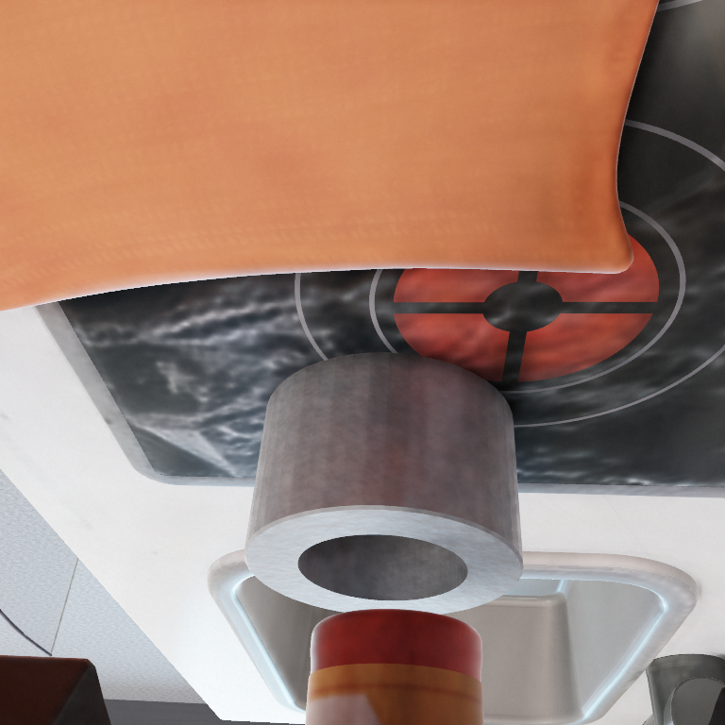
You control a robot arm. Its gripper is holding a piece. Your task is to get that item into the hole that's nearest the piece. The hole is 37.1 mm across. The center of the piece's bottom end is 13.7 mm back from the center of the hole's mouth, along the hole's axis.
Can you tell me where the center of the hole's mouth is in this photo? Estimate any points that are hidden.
[382, 570]
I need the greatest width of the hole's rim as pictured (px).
170 px
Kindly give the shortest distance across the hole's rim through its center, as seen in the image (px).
65 px
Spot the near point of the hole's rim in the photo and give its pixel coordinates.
[382, 534]
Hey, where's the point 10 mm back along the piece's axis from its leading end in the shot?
[395, 681]
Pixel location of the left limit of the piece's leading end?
[314, 625]
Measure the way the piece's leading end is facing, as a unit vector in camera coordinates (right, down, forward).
[0.05, -0.83, 0.56]
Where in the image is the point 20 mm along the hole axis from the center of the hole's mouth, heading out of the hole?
[378, 665]
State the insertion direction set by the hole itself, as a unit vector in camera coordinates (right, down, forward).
[0.06, -0.80, 0.60]
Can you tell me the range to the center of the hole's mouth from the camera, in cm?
17.4 cm
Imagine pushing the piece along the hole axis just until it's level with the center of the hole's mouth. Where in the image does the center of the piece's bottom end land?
[398, 564]
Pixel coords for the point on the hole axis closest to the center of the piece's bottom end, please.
[379, 634]
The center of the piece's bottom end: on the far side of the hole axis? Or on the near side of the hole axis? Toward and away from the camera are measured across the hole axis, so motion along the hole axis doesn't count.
near side
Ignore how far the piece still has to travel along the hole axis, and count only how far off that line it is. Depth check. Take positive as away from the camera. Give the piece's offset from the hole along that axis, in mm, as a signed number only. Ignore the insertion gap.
-3.8
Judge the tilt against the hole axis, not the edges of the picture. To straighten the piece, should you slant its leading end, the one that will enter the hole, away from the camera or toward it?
away
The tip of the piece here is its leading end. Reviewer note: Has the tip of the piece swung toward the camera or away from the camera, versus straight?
The tip has swung 2.8° toward the camera.
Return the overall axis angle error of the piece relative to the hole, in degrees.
2.8°
